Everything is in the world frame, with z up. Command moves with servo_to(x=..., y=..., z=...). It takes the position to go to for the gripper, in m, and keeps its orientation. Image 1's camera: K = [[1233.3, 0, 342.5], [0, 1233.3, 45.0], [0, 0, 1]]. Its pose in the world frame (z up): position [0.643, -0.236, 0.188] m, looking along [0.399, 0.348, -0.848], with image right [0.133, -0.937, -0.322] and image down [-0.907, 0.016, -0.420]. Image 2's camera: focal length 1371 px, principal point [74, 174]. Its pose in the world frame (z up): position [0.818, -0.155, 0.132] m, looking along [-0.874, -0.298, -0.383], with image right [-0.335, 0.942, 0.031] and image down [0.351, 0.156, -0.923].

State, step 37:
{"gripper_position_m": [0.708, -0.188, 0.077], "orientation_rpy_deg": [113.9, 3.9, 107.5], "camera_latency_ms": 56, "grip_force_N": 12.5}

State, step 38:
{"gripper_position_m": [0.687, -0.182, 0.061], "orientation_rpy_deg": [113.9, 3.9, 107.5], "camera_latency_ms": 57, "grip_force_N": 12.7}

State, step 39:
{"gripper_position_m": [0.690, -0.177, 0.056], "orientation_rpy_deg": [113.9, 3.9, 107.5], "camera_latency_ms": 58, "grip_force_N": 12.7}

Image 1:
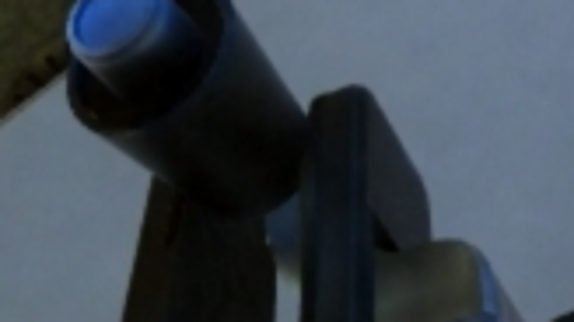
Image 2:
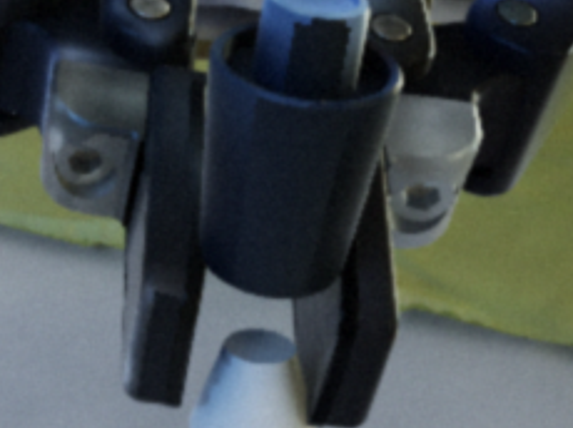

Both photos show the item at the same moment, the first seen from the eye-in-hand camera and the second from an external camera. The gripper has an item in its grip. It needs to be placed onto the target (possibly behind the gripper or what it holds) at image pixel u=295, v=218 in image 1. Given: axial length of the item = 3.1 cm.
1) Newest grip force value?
12.7 N
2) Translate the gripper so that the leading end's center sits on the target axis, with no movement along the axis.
servo_to(x=0.687, y=-0.178, z=0.056)
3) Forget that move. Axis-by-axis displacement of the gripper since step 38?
[0.003, 0.005, -0.005]
